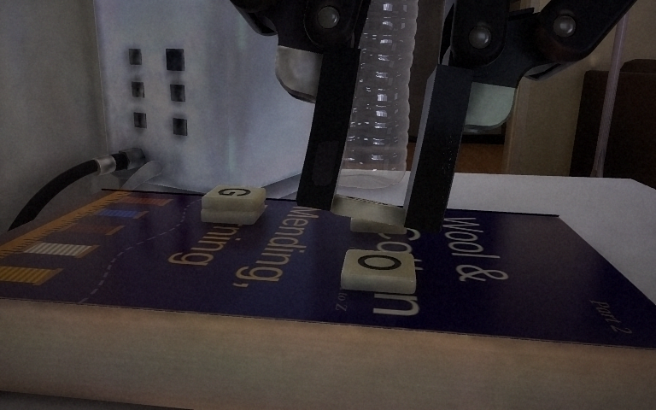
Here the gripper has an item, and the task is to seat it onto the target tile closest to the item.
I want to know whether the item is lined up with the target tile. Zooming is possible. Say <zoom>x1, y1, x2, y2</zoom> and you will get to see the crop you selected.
<zoom>240, 140, 440, 340</zoom>
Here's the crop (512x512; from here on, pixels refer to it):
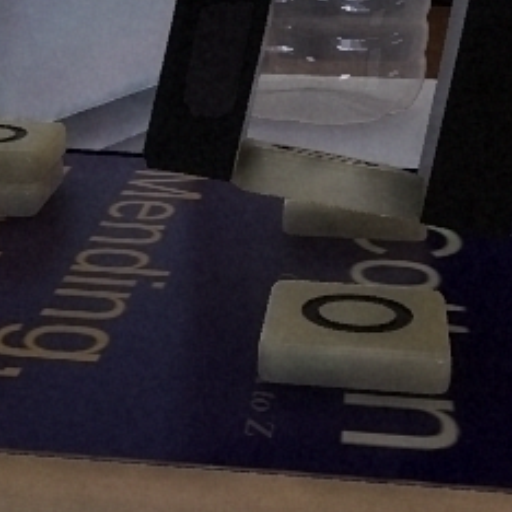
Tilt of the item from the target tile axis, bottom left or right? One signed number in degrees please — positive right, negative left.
-8
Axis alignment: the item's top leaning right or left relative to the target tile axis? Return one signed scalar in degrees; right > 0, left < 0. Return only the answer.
8
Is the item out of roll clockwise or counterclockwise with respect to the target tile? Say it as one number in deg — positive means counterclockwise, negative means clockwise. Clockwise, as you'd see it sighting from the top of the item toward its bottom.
13
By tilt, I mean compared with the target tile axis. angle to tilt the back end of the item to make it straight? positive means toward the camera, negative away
+13°
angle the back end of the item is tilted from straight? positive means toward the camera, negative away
-13°
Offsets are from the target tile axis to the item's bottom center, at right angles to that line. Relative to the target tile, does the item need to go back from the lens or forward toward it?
Forward toward the lens, 1.4 mm.
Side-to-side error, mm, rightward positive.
-4.7 mm
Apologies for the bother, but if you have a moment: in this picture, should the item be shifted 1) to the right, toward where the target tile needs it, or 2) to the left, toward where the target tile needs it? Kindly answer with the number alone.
1
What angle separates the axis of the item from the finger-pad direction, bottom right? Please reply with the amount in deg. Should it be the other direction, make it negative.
0
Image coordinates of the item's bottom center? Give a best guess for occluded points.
(317, 196)
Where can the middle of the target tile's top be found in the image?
(356, 313)
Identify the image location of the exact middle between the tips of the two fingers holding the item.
(328, 194)
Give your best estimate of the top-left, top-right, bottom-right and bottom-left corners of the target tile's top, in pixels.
(272, 275), (445, 287), (453, 356), (256, 342)
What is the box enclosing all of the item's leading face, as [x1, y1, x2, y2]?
[215, 171, 430, 224]
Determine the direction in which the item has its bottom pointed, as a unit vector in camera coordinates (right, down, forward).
[-0.19, 0.98, 0.06]
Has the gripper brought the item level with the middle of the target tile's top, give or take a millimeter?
no
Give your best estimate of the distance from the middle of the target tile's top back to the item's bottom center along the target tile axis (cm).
1.21
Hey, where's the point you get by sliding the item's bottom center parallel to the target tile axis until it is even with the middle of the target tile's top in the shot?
(312, 305)
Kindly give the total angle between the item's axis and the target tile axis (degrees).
15
